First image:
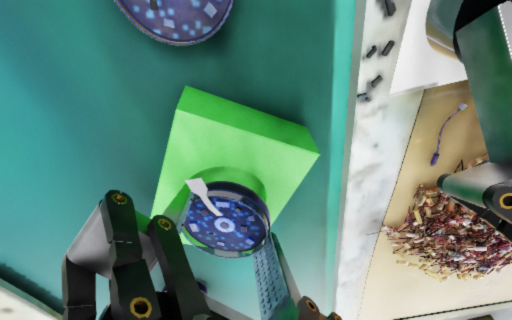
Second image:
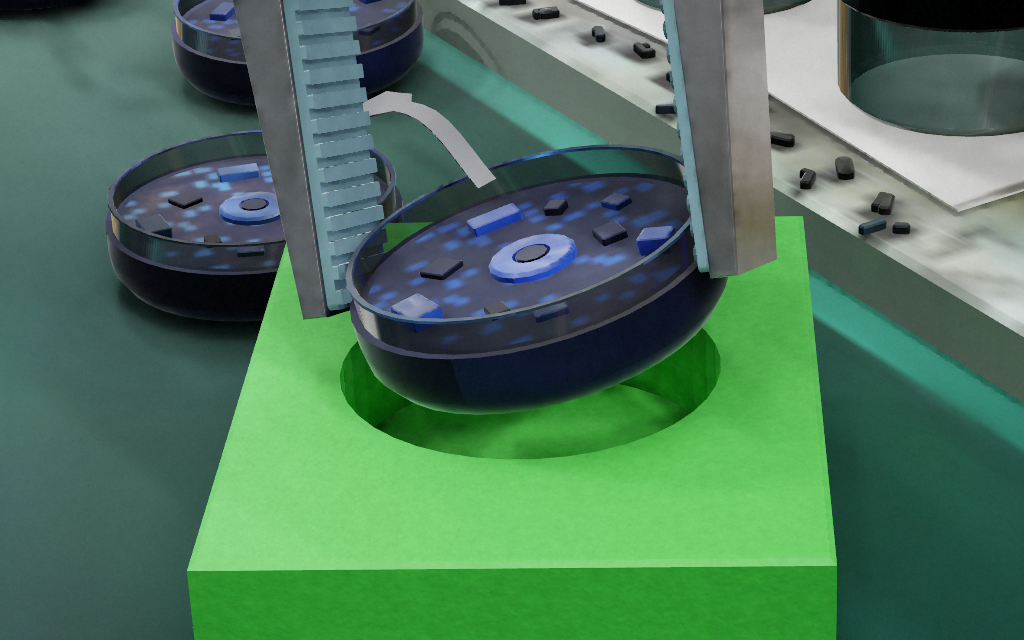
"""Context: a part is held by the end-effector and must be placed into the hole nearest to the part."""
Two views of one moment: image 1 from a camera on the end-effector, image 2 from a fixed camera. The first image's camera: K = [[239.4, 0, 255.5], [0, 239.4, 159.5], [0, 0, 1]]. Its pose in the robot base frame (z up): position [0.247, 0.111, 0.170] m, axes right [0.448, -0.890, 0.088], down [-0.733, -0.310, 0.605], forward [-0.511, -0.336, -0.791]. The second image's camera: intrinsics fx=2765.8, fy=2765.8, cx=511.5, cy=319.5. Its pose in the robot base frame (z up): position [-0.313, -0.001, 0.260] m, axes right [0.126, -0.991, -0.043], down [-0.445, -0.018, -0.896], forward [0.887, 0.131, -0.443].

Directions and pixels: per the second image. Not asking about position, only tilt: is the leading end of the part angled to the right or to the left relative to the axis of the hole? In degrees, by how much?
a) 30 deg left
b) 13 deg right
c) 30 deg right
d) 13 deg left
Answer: b

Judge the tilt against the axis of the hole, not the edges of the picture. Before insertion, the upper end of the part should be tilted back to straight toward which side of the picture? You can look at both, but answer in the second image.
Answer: Right

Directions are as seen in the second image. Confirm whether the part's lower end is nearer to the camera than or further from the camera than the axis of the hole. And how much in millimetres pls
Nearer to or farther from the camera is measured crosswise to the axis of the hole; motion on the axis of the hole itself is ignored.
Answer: 2.5 mm nearer

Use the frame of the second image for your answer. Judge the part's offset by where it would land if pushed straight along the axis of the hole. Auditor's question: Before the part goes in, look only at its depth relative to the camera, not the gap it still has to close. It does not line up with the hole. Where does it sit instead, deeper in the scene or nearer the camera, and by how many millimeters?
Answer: Nearer the camera, 2.5 mm

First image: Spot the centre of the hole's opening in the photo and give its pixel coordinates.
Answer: (224, 199)

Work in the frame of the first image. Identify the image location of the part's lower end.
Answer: (229, 210)

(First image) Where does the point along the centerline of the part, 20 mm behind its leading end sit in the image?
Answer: (223, 230)

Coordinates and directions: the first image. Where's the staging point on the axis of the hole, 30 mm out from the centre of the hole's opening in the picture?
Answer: (223, 231)

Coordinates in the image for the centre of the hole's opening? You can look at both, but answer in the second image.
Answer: (530, 366)

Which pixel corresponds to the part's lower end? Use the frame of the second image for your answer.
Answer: (554, 331)

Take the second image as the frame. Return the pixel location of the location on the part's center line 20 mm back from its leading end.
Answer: (524, 230)

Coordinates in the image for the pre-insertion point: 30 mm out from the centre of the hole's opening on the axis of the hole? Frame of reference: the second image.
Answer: (523, 211)

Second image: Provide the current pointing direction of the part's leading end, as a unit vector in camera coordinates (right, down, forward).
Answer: [0.26, 0.87, 0.43]

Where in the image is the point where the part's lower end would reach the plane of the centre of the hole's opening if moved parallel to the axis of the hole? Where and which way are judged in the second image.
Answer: (555, 371)

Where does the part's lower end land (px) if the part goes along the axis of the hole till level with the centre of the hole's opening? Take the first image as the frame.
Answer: (229, 202)

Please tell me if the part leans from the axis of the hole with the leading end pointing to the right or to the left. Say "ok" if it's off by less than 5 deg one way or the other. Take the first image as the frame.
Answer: right

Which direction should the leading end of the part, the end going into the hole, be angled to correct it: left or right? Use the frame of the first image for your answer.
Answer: left

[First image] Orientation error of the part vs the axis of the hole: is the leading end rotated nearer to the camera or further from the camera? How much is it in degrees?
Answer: 3 deg further

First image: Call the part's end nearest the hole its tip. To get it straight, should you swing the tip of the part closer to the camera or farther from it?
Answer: closer
